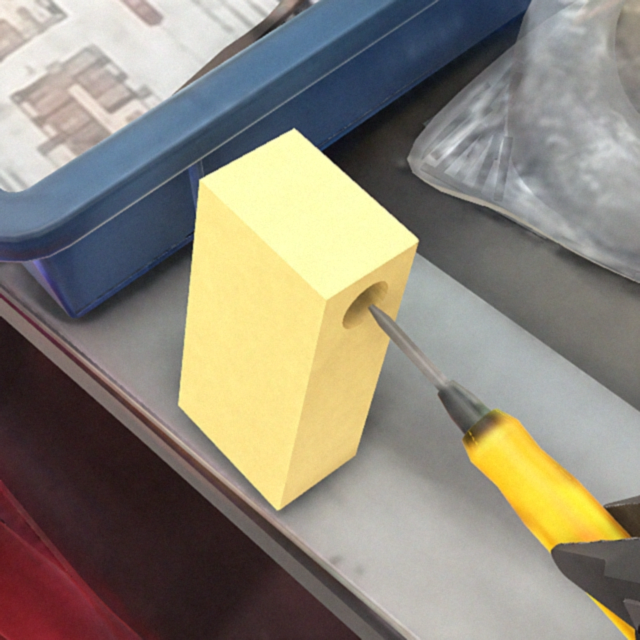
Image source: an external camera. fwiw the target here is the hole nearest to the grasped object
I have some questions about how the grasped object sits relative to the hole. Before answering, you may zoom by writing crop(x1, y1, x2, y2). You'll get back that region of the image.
crop(310, 210, 510, 410)
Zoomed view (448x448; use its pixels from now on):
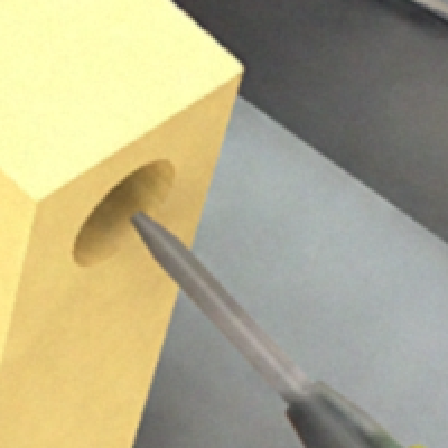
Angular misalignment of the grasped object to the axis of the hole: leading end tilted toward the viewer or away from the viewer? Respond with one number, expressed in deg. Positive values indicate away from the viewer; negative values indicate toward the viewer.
-5
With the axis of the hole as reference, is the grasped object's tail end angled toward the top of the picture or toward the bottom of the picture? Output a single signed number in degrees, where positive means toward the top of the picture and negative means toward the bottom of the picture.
-4
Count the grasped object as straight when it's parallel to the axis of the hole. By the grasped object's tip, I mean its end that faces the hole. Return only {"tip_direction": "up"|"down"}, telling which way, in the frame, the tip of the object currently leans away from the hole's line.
{"tip_direction": "up"}
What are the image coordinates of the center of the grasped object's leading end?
(135, 215)
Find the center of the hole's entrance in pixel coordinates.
(124, 213)
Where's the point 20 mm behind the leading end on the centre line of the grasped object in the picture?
(262, 353)
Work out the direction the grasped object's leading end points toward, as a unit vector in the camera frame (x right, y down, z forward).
[-0.64, -0.71, 0.30]
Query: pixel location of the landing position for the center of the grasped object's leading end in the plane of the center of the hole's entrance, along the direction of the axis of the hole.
(126, 207)
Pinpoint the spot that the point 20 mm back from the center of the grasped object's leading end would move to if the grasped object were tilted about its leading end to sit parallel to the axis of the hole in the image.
(268, 340)
